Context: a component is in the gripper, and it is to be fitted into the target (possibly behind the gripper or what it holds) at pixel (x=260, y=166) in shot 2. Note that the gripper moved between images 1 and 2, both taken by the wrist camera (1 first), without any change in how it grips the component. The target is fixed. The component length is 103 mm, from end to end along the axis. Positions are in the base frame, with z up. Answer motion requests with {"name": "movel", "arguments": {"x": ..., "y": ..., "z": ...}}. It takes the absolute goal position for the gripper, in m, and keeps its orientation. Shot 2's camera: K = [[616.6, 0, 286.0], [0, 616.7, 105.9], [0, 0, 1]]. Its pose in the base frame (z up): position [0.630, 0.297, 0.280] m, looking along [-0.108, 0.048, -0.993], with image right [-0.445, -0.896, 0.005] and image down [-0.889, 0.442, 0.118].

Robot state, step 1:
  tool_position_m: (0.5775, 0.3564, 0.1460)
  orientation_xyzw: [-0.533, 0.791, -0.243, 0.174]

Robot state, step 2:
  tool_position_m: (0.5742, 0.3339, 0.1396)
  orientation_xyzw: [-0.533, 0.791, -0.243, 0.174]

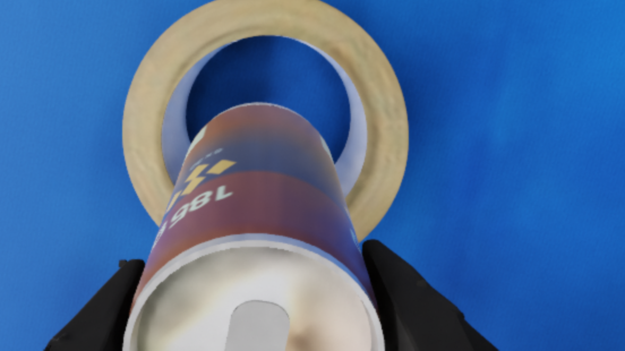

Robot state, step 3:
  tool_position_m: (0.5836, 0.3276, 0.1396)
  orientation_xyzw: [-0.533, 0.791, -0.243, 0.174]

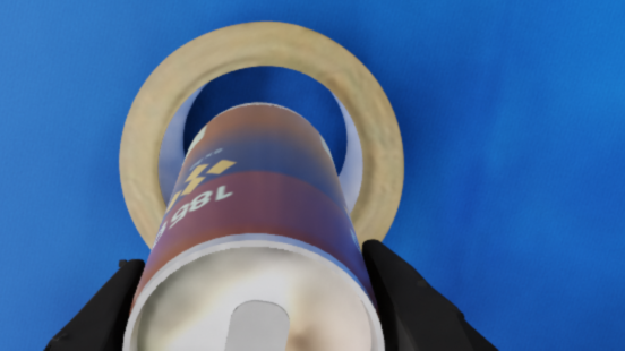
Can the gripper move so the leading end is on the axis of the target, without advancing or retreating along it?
{"name": "movel", "arguments": {"x": 0.5827, "y": 0.3282, "z": 0.1396}}
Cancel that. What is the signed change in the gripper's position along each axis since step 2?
(0.0094, -0.0063, 0.0000)
